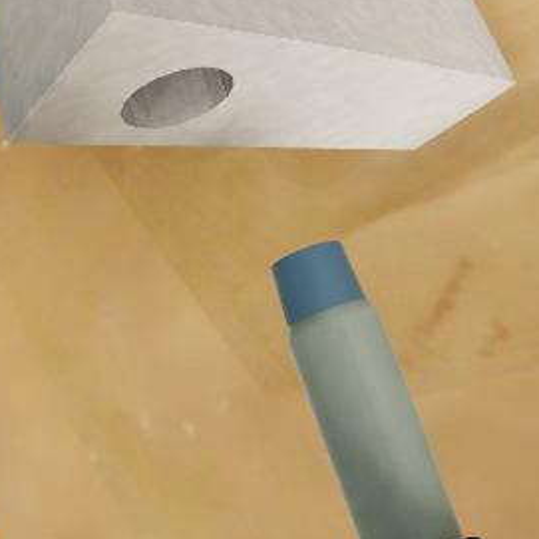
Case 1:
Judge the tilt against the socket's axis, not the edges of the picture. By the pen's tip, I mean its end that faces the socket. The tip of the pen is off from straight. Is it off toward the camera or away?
away

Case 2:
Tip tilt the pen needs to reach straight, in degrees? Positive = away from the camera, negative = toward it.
-1.9°

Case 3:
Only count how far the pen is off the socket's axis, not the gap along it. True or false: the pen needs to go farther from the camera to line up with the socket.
False

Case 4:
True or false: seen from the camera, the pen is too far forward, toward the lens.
False

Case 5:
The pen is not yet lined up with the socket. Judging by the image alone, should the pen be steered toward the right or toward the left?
Toward the left
